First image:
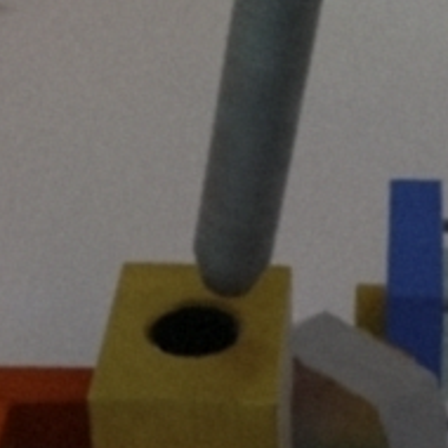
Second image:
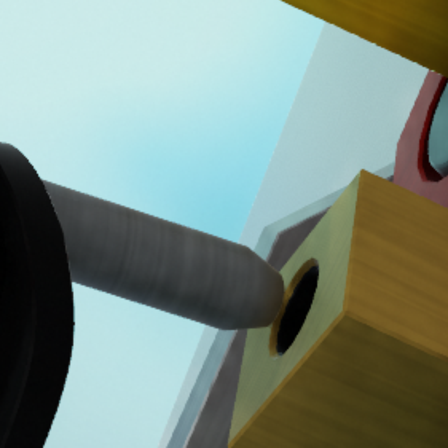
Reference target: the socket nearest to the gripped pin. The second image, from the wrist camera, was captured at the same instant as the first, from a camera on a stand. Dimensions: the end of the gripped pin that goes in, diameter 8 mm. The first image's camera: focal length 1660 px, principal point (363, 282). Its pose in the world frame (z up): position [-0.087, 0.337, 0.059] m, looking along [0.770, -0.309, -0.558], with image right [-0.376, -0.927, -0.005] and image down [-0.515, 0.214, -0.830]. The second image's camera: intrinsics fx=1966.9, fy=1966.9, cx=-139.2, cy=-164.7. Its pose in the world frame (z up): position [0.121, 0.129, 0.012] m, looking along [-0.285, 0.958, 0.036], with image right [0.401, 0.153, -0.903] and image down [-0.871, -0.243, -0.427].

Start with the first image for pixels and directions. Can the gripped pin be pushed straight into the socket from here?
Not yet. Tilt the gripped pin's back end 11 deg left, pivoting on its leading end. Shift the gripped pin 0.0034 m left and 0.0026 m towards the camera. Then guide it straight in.
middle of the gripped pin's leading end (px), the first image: (226, 285)
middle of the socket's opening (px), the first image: (195, 328)
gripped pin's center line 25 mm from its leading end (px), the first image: (266, 63)
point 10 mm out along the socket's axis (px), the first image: (189, 244)
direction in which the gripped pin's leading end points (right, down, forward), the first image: [-0.19, 0.83, 0.53]
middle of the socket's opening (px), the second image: (294, 309)
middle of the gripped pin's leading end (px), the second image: (273, 300)
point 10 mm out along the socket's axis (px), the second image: (198, 263)
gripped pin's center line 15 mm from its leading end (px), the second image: (124, 252)
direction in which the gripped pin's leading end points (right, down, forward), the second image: [0.94, 0.33, 0.13]
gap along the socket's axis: 0.0032 m
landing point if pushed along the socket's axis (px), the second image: (305, 315)
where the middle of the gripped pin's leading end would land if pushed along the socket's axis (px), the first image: (228, 311)
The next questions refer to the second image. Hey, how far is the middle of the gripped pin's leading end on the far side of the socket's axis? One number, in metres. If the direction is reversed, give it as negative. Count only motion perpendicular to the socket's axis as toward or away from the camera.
-0.0042
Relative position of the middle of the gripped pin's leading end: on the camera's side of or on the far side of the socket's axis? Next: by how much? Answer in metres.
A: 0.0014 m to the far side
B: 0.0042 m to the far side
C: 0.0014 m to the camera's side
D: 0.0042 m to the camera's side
D
